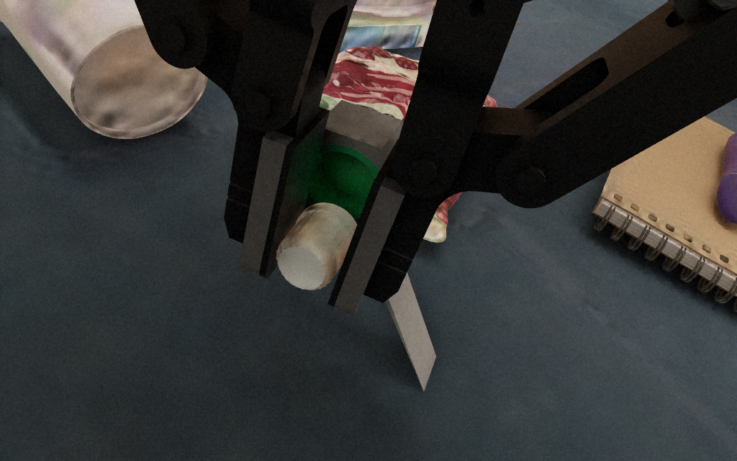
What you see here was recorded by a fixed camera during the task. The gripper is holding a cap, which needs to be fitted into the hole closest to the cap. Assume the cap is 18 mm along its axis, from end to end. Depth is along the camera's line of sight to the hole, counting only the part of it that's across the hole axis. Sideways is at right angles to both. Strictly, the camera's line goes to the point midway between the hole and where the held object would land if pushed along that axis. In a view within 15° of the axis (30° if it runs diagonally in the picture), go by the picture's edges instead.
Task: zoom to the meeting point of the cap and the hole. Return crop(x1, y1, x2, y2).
crop(260, 130, 450, 320)
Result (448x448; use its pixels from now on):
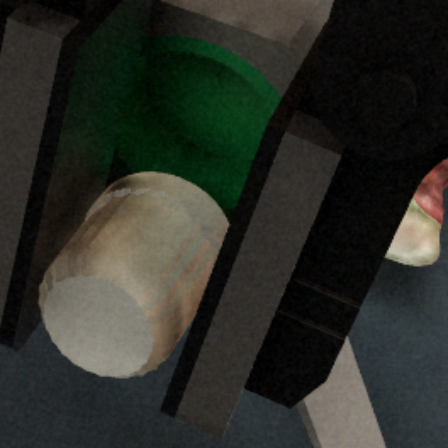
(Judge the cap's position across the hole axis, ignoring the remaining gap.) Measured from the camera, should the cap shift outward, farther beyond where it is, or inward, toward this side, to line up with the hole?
Inward
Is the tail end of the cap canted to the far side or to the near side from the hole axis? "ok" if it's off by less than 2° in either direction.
near side
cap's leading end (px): (164, 235)
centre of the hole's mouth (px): (191, 132)
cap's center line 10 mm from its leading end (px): (127, 284)
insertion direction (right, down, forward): [0.35, -0.57, 0.75]
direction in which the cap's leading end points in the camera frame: [0.31, -0.50, 0.81]
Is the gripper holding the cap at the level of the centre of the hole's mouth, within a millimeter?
no
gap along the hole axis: 6.6 mm
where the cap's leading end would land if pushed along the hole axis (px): (187, 201)
